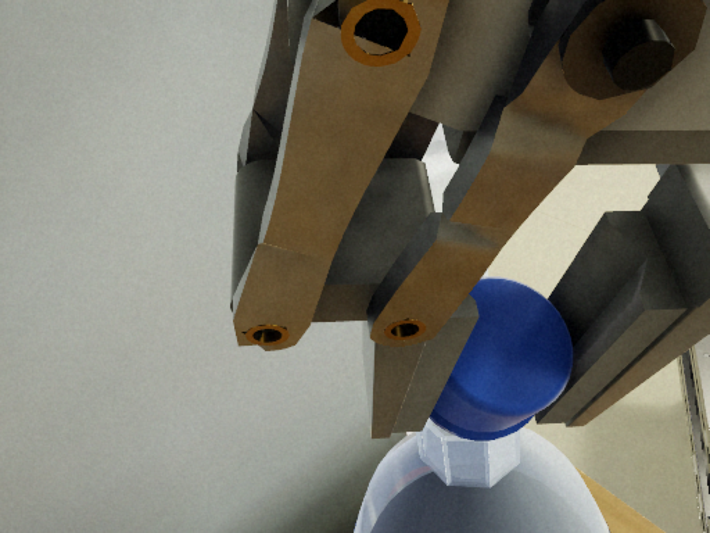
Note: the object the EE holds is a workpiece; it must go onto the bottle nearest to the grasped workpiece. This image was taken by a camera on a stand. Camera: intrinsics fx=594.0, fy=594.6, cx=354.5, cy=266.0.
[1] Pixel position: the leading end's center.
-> (475, 369)
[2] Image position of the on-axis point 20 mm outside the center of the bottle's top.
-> (460, 341)
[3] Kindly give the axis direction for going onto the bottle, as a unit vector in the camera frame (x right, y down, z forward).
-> [0.17, 0.78, 0.60]
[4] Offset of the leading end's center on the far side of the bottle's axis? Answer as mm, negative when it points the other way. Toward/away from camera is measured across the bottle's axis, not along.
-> +1.0
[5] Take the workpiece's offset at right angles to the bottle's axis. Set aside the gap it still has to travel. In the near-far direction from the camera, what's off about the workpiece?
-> It's too far from the camera.
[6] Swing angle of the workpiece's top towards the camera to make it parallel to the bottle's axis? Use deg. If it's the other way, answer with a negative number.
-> -27.3
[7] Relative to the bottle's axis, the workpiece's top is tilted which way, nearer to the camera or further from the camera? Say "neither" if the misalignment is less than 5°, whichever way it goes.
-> Nearer
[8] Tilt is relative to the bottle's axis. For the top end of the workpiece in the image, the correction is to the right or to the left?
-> left
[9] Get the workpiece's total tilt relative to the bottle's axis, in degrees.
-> 31.3°
